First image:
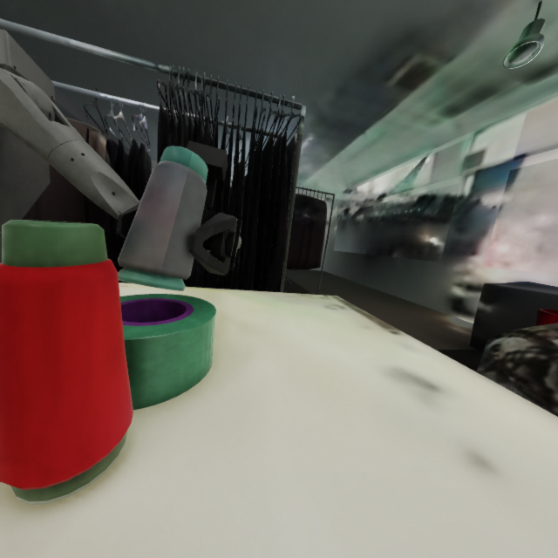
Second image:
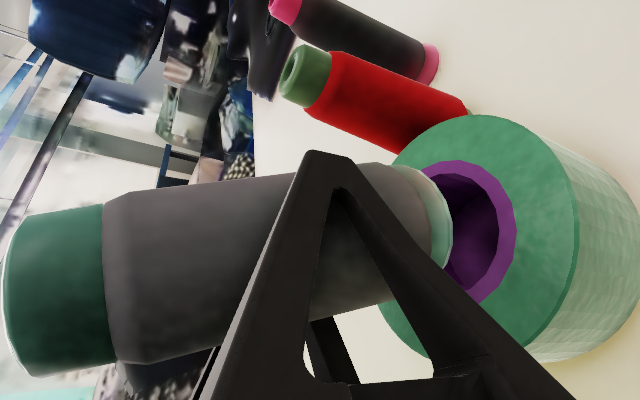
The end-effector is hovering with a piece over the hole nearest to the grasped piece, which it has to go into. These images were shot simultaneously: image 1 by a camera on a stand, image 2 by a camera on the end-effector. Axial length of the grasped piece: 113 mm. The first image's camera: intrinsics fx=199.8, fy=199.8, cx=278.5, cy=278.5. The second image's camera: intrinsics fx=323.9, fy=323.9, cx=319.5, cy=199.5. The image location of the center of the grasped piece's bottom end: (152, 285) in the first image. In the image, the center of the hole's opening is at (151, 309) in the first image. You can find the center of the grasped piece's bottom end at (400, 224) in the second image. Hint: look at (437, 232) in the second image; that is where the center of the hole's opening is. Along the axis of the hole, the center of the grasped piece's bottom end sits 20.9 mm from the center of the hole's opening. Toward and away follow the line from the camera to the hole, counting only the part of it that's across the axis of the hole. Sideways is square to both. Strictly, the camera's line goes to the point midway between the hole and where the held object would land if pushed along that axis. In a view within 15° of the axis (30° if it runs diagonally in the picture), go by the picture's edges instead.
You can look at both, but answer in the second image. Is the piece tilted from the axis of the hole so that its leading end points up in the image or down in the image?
up
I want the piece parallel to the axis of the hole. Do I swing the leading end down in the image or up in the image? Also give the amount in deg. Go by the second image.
15° down
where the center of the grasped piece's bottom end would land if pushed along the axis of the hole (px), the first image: (151, 309)
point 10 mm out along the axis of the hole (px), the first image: (151, 298)
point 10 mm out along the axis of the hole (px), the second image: (420, 228)
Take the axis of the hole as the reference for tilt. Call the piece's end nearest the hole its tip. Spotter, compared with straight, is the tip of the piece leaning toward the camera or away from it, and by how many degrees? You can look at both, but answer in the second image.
Away from the camera, 3°
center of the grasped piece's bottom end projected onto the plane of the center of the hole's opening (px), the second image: (437, 232)
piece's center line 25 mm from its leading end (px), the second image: (348, 232)
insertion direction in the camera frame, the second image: [0.87, 0.19, 0.46]
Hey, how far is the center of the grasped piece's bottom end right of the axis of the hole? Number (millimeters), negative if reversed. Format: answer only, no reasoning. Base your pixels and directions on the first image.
0.1
